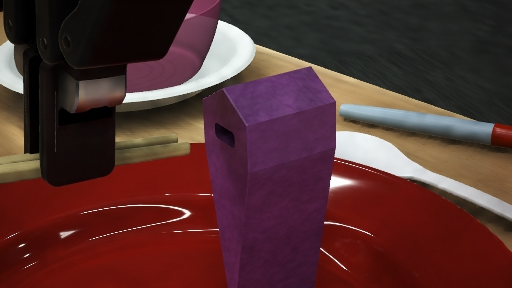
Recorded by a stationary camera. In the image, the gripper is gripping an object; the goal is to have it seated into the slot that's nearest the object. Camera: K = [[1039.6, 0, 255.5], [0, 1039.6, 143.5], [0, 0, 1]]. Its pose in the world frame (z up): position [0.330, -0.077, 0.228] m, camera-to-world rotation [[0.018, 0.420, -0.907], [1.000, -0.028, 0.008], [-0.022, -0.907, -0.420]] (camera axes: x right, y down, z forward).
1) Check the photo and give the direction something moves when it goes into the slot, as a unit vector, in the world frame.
[-0.52, 0.86, 0.00]
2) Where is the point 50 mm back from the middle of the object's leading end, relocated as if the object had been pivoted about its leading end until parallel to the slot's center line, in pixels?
[38, 183]
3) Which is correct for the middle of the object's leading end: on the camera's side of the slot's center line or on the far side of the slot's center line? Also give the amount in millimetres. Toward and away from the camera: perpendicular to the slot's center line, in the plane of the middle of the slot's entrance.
camera's side, 4.9 mm
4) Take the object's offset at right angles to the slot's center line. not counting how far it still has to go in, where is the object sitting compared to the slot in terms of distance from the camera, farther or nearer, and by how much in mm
nearer, 4.9 mm
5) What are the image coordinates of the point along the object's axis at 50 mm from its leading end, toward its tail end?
[40, 164]
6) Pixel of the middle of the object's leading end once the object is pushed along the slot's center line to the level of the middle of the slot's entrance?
[230, 131]
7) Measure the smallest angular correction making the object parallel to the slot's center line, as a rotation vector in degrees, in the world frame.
[7, 4, -3]
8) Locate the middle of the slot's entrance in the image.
[224, 135]
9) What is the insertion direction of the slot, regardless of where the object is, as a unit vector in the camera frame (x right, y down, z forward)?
[0.85, -0.24, 0.47]
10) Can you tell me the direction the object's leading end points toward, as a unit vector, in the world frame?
[-0.55, 0.82, -0.15]
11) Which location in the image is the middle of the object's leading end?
[181, 144]
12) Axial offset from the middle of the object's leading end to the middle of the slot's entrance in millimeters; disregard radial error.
18.7 mm
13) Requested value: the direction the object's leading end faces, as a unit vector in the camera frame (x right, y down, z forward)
[0.81, -0.12, 0.57]
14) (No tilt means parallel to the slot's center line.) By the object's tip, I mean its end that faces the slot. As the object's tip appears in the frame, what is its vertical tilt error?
Tip tilted down
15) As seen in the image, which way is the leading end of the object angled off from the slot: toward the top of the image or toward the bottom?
bottom
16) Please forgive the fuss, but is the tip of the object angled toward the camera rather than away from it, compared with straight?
No
